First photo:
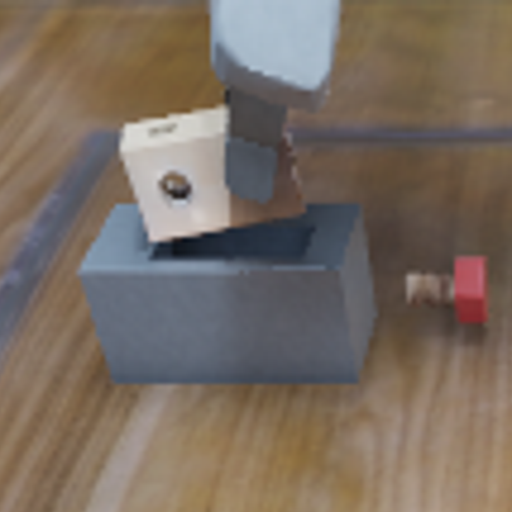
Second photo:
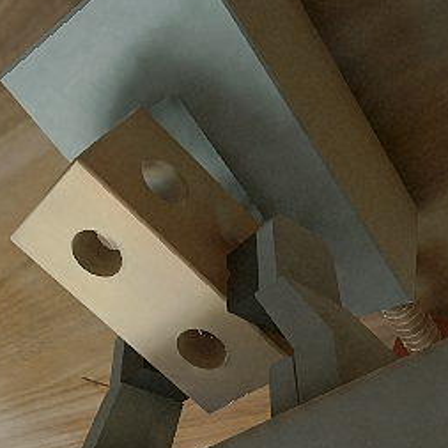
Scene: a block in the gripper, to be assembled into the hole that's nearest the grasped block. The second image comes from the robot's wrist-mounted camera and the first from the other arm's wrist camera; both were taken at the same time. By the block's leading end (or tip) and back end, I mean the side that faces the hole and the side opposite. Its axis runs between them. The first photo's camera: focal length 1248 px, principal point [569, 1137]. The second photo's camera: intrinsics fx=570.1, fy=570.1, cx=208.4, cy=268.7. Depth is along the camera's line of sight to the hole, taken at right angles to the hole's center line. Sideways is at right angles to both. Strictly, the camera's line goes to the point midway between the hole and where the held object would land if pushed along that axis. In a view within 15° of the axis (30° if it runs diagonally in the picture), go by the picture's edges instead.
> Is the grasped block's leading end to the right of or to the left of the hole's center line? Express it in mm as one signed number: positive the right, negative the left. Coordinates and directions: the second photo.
0

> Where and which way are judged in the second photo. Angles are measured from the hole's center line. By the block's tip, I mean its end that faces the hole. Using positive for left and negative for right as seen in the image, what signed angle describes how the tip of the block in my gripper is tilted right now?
-2.9°

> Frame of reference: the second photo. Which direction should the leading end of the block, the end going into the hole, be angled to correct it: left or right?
left

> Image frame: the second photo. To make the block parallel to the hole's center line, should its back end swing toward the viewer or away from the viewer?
away

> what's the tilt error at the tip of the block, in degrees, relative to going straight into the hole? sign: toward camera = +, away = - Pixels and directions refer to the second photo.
-4.4°

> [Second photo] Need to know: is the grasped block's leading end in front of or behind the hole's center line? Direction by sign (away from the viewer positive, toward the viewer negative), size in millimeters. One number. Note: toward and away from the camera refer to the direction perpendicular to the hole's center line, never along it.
-2

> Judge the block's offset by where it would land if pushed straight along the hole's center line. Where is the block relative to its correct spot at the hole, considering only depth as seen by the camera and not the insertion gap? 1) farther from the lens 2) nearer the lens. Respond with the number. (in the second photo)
2

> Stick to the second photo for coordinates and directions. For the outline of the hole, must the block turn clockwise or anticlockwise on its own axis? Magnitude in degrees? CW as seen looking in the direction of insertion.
clockwise, 12.9°
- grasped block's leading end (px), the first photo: [227, 216]
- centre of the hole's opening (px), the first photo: [233, 241]
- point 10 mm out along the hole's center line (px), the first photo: [227, 213]
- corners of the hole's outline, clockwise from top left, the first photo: [166, 225], [315, 225], [303, 258], [149, 259]
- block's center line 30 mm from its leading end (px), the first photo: [201, 122]
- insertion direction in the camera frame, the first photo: [0.02, 0.54, 0.84]
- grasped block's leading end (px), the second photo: [196, 230]
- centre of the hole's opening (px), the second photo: [202, 217]
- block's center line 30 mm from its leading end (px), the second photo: [150, 303]
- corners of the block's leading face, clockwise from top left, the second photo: [141, 102], [322, 285], [242, 334], [75, 178]
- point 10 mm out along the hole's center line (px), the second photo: [190, 240]
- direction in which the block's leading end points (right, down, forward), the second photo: [0.31, -0.56, 0.77]
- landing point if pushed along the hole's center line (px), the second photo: [206, 212]
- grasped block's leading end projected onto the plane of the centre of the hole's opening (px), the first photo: [232, 239]

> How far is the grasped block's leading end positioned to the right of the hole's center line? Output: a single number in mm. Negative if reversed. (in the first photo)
0

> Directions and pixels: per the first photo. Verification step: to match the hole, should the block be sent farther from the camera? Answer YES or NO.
NO
